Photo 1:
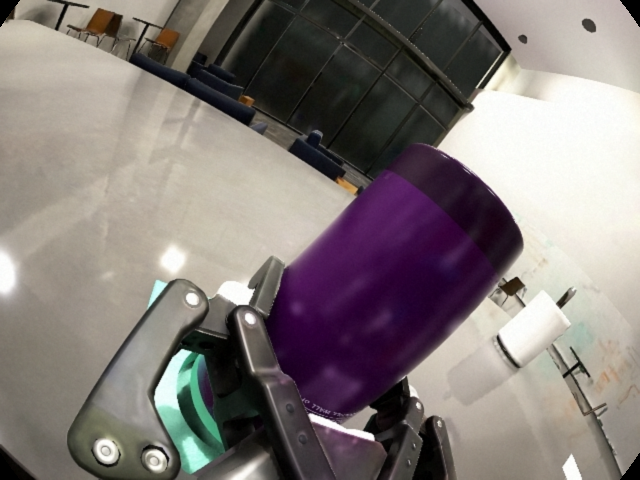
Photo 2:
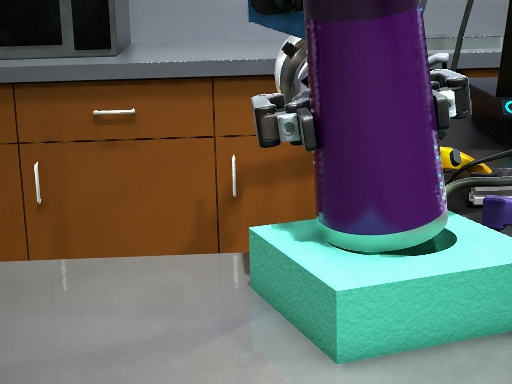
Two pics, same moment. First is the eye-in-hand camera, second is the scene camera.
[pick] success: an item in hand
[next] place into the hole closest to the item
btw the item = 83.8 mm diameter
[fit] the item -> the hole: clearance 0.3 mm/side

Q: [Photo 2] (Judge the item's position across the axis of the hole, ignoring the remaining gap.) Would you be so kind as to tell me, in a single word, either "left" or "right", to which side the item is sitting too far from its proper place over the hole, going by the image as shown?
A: left

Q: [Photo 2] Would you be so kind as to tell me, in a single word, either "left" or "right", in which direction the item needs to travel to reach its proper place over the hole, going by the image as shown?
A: right

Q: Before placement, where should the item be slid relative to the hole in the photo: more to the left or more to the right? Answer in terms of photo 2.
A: It should be slid more to the right.

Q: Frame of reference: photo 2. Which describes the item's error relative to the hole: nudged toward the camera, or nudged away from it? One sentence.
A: It's nudged away from the camera.

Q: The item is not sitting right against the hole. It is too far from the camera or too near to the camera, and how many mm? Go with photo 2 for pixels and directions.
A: Too far from the camera, by 1.7 mm.

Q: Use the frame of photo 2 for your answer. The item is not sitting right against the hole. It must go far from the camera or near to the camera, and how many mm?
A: Near to the camera, by 1.7 mm.

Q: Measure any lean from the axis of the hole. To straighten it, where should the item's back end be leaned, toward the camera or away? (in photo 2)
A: It should be leaned away from the camera.

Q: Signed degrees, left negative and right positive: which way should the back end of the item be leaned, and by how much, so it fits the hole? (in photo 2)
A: +5.2°

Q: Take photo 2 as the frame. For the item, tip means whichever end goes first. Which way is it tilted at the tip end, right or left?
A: right

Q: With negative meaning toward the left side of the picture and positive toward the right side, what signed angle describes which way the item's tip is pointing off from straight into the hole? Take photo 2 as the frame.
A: +5.2°
